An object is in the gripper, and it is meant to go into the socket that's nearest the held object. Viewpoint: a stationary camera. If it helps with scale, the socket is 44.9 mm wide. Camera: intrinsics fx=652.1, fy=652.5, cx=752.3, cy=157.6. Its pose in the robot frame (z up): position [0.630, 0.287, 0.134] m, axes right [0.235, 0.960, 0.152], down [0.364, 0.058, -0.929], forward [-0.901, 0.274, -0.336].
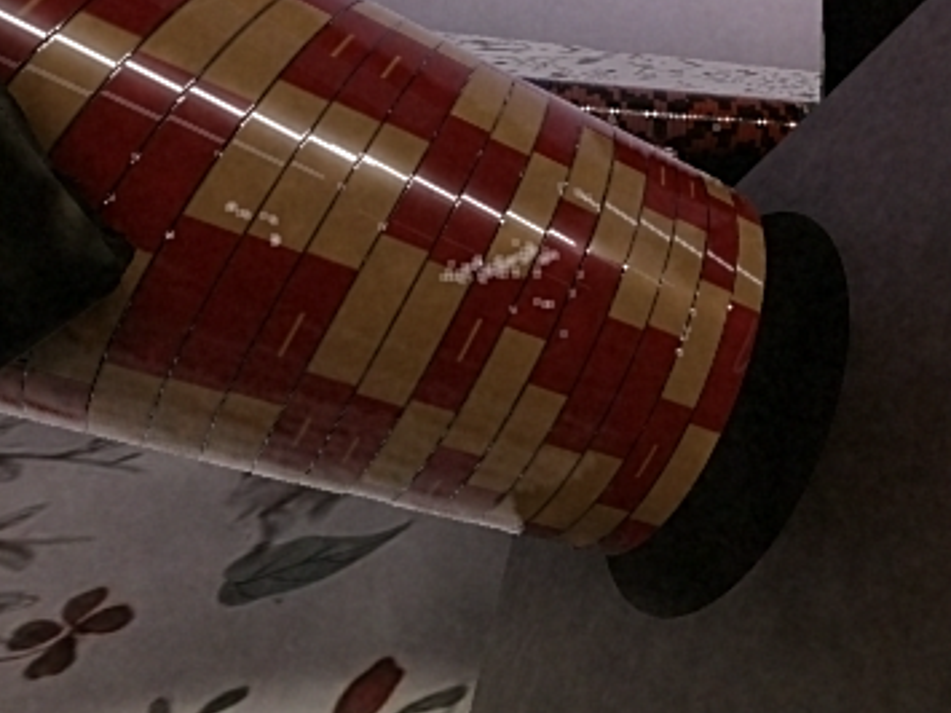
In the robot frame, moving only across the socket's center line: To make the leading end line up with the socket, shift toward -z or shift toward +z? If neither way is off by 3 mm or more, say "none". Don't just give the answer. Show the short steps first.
Move toward the bottom of the picture ≈ 1.0 mm, along [0.51, -0.41, -0.75]
Move away from the viewer ≈ 0.0 mm, along [-0.86, -0.24, -0.45]
z: 1.0 × -0.75 + 0.0 × -0.45 = -0.8 mm
So: none
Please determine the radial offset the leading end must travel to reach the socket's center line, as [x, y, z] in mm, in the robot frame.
[0.5, -0.4, -0.8]
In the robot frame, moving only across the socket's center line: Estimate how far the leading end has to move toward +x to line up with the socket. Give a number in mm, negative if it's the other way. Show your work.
Move toward the bottom of the picture ≈ 1.0 mm, along [0.51, -0.41, -0.75]
Move away from the viewer ≈ 0.0 mm, along [-0.86, -0.24, -0.45]
x: 1.0 × 0.51 + 0.0 × -0.86 = 0.5 mm
So: 0.5
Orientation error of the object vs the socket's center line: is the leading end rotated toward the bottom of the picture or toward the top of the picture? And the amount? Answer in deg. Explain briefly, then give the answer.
Leading end at (660, 351)
50 mm back along its center line: (133, 149)
If it were straight, that would be at (148, 116)
The difference has a component of 38.4 px toward the bottom of the picture
At about 13.49 px/mm, that's 38.4 / 13.49 = 2.8 mm
Its tail end leans asin(2.8 / 50) = 3° that way, so its leading end points toward the top of the picture
So: 3° up
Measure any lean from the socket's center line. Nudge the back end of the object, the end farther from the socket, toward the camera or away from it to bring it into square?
Toward the camera
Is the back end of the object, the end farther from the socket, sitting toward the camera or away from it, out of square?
Away from it
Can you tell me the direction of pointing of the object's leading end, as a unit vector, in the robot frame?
[0.00, 0.91, -0.42]
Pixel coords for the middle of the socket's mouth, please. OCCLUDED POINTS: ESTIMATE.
(709, 384)
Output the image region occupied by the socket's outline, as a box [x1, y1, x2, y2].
[601, 211, 849, 618]
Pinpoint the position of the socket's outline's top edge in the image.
(782, 211)
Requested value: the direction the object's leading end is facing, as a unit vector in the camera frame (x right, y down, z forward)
[0.81, 0.44, 0.39]
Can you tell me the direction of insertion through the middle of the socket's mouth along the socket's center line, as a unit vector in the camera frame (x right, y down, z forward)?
[0.77, 0.50, 0.40]
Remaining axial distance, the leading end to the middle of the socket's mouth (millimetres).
7.4 mm
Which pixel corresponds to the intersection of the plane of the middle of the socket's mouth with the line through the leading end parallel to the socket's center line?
(713, 375)
